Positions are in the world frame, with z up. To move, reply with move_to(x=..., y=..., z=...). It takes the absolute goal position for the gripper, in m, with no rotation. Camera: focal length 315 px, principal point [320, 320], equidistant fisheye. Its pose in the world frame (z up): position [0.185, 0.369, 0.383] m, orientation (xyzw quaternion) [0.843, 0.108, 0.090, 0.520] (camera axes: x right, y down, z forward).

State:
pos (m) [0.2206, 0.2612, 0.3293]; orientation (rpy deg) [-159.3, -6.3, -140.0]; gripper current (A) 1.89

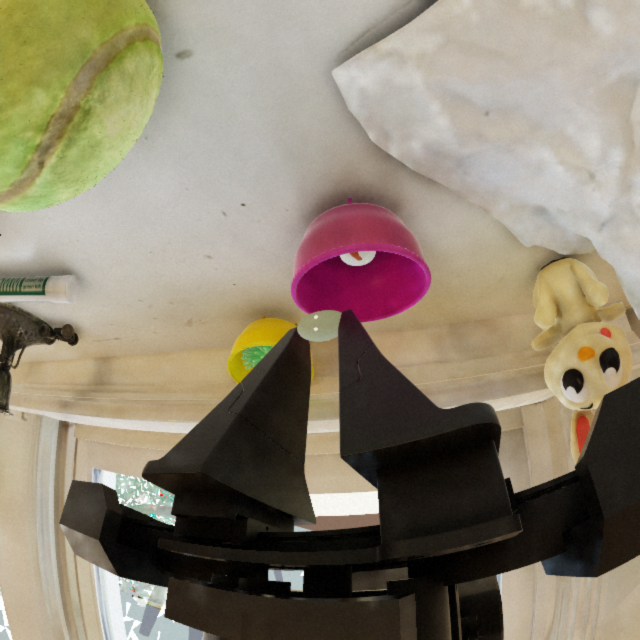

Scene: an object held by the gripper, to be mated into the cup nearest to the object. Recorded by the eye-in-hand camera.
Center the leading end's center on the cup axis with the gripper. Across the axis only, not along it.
move_to(x=0.2371, y=0.2668, z=0.3293)

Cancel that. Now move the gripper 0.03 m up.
move_to(x=0.2206, y=0.2612, z=0.3593)
